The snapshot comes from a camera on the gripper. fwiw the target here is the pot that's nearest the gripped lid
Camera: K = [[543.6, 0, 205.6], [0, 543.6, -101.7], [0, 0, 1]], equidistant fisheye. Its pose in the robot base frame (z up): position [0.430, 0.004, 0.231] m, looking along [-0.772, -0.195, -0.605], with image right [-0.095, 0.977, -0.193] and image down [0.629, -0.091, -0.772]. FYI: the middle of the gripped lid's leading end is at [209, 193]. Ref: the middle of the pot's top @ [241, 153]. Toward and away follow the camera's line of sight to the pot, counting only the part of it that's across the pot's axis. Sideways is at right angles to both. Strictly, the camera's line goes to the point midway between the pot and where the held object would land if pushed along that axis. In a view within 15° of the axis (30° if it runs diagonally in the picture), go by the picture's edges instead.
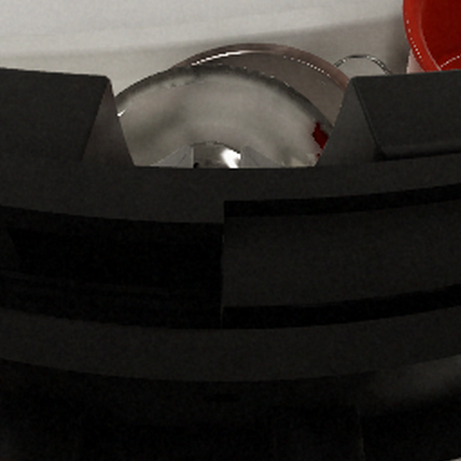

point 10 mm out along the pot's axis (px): [237, 141]
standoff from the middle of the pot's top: 15.2 mm
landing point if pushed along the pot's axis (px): [218, 208]
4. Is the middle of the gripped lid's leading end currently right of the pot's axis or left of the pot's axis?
left
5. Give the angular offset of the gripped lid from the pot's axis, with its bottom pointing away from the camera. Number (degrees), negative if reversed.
12
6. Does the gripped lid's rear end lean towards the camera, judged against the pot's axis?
yes
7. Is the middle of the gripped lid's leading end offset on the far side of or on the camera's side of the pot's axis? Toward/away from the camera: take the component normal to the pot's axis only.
camera's side
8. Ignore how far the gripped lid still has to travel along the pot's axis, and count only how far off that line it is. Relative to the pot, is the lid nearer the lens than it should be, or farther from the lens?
Nearer
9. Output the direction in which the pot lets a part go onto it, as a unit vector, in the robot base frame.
[0.00, 0.00, -1.00]
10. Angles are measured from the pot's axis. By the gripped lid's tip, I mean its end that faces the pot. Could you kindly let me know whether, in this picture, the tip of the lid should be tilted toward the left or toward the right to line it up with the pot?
The tip should be tilted toward the right.
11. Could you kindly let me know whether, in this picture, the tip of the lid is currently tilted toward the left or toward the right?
The tip is tilted toward the left.
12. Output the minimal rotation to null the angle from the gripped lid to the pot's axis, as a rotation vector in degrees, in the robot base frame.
[11, -8, 0]
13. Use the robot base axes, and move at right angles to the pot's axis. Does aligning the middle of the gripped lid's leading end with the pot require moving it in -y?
no
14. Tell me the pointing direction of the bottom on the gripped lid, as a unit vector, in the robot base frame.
[-0.14, -0.19, -0.97]
